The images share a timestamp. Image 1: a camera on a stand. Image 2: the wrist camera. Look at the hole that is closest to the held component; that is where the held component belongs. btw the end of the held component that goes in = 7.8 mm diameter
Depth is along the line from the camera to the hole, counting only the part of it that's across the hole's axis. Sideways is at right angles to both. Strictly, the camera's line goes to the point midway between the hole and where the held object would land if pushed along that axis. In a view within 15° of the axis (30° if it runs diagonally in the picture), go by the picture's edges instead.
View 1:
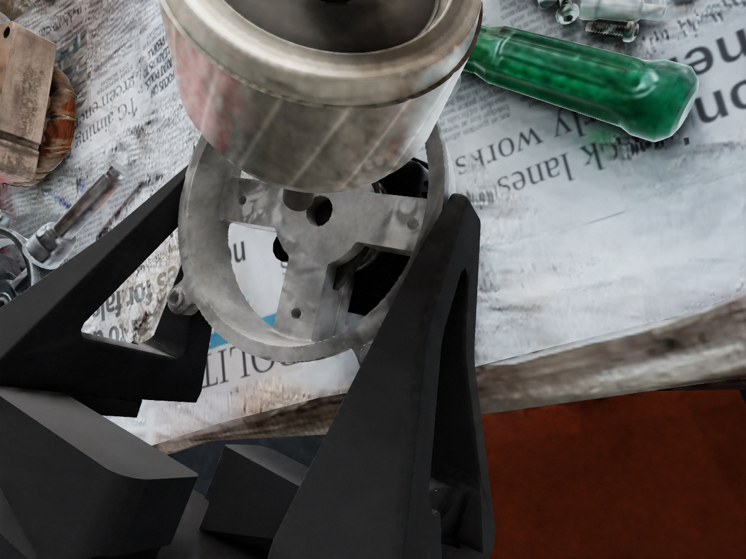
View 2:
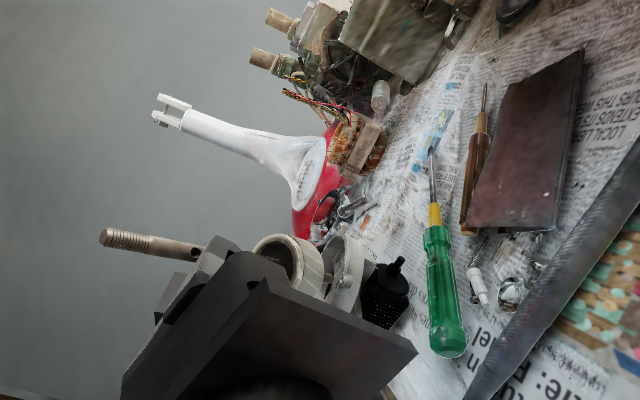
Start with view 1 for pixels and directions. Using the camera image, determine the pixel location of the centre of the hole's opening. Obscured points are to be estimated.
[319, 210]

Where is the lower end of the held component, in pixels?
[298, 197]

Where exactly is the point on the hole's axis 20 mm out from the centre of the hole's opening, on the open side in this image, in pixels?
[271, 190]

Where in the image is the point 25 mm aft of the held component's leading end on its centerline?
[305, 140]

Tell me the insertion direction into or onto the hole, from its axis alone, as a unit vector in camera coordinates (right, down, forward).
[0.46, 0.12, 0.88]

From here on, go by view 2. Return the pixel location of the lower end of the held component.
[329, 278]

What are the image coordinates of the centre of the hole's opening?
[337, 284]

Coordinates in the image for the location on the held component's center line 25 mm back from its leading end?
[310, 275]

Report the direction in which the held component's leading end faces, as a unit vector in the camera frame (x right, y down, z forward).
[0.55, 0.28, 0.79]

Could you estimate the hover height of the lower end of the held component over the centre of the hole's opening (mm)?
7.9

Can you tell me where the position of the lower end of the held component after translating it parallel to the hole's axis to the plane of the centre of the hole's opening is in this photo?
[338, 282]

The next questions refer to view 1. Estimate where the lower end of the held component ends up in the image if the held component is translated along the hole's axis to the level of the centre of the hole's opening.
[315, 205]

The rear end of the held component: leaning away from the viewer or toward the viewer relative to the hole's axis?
toward

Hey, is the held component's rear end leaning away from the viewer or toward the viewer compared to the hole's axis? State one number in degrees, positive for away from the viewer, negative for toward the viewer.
-31

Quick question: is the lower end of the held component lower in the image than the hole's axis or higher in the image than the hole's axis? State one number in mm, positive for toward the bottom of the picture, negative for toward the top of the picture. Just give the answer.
-0.9

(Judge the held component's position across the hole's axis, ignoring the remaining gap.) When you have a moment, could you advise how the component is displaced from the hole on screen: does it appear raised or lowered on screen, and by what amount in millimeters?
Raised, 0.9 mm

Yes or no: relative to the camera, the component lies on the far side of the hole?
Yes

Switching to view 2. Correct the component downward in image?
Yes

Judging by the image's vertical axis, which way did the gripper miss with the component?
Up
